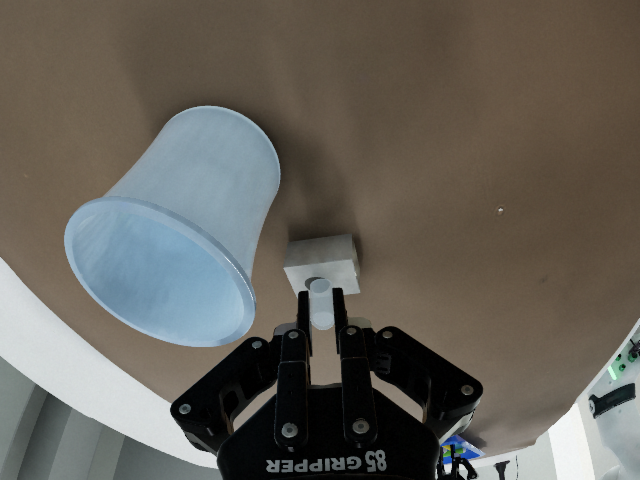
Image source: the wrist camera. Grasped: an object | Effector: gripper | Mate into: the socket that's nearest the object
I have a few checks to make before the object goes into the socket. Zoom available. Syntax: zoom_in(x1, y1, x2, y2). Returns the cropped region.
zoom_in(250, 260, 360, 370)
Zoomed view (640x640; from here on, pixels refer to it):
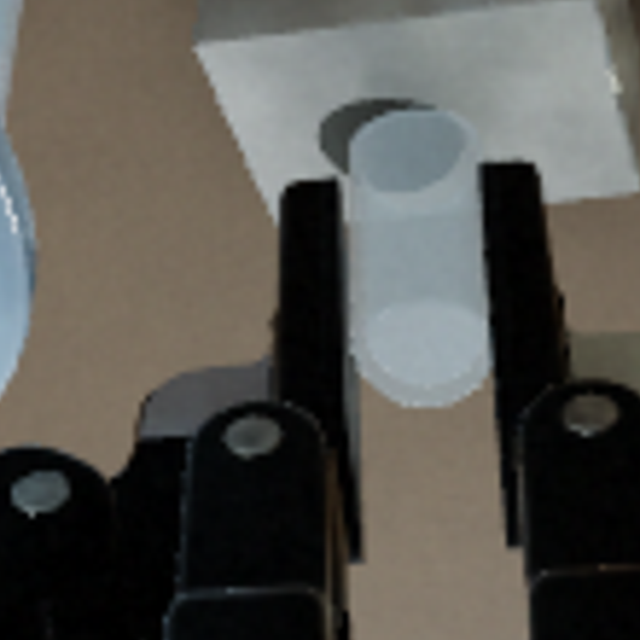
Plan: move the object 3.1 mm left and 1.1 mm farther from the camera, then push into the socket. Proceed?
No. Swing the object's rear end 4.1° left and 14.4° farther from the camera, pivoting on its leading end. Then make that move, and slide it straight in.
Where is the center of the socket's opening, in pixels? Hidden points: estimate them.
x=391, y=145
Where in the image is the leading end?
x=417, y=160
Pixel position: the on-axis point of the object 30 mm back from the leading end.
x=425, y=329
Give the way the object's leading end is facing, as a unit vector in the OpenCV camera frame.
[-0.02, -0.46, 0.89]
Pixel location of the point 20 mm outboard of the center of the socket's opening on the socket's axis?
x=378, y=282
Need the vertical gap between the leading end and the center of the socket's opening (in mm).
2.9 mm
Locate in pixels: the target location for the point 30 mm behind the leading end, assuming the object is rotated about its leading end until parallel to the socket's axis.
x=399, y=375
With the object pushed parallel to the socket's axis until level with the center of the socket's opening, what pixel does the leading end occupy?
x=418, y=141
